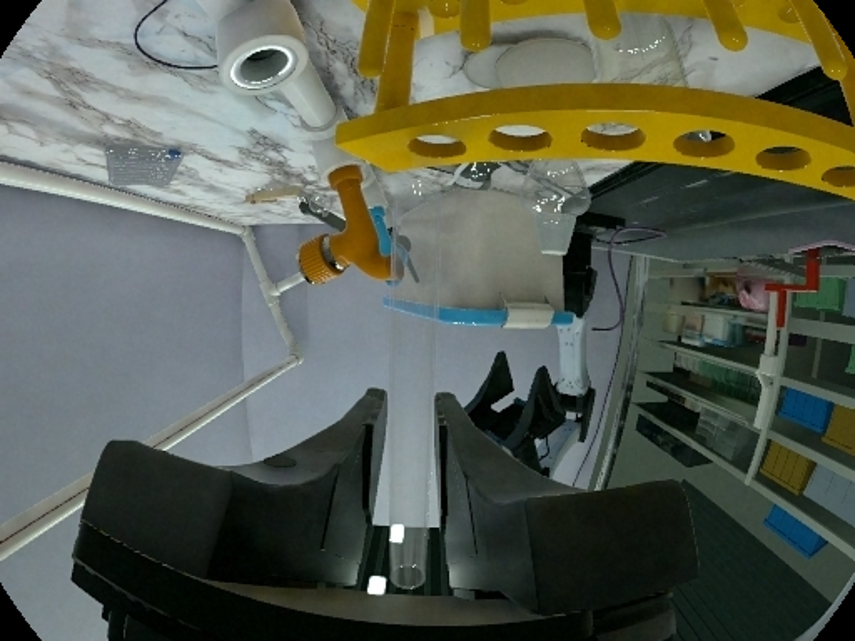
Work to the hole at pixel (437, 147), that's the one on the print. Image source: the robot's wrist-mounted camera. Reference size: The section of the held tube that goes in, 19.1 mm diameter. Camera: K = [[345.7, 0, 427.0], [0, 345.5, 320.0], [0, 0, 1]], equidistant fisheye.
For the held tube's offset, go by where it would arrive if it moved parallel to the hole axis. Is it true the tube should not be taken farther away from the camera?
Yes

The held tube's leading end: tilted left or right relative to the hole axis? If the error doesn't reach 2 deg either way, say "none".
none

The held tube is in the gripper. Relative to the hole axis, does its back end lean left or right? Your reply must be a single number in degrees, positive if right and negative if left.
1

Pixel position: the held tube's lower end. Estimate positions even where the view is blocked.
(418,180)

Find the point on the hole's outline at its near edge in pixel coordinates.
(438,135)

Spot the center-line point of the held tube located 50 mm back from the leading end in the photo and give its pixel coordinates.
(414,301)

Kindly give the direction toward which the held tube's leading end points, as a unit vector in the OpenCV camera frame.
[0.04, -0.99, -0.11]

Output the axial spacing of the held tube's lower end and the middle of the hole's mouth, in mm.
9.5 mm

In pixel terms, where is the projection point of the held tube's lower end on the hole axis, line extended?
(435,170)

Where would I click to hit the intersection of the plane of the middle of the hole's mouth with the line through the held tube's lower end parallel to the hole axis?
(420,158)
